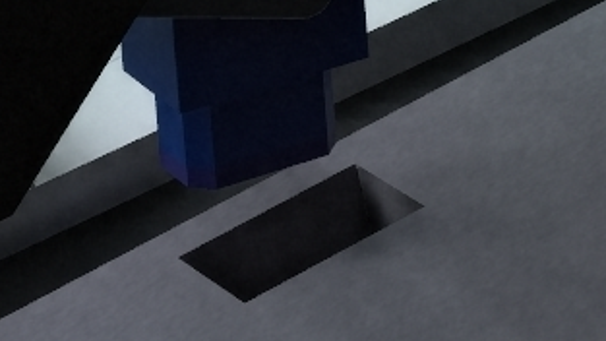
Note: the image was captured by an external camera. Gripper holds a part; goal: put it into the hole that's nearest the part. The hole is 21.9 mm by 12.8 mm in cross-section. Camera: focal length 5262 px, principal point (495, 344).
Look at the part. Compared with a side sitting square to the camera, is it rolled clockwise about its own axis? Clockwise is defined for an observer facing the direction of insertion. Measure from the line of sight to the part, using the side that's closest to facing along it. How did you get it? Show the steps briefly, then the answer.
Across its lower end, its midline runs from (179, 180) to (327, 135)
Square to the camera, that would run from (169, 164) to (337, 151)
So it's rolled about 27° counterclockwise
Answer: no
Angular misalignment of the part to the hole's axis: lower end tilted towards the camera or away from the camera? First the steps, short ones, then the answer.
If it were straight, the part would be seen about 60° from end-on
It's seen about 64° from end-on
Its upper end leans 64 - 60 = 4° away from the camera, so its lower end points towards the camera
Answer: towards
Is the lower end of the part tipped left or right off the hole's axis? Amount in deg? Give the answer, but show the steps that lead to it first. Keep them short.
Lower end at (253, 158)
10 mm back along its center line: (246, 66)
If it were straight, that would be at (231, 72)
The difference has a component of 15.6 px right
At about 10.18 px/mm, that's 15.6 / 10.18 = 1.5 mm
Its upper end leans asin(1.5 / 10) = 9° that way, so its lower end points left
Answer: 9 degrees left
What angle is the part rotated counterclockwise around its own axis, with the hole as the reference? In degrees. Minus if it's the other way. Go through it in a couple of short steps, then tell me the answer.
Across its lower end, its midline runs from (179, 180) to (327, 135)
Matched to the hole, that would run from (181, 182) to (324, 134)
So it's rolled about 3° clockwise
Answer: -3
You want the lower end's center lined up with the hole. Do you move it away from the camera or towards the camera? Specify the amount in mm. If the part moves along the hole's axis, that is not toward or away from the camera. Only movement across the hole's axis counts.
2.2 mm towards
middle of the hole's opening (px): (300, 232)
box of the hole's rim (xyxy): [176, 163, 425, 303]
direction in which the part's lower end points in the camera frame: [0.05, 0.88, 0.47]
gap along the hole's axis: 8.3 mm
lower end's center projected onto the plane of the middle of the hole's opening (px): (271, 228)
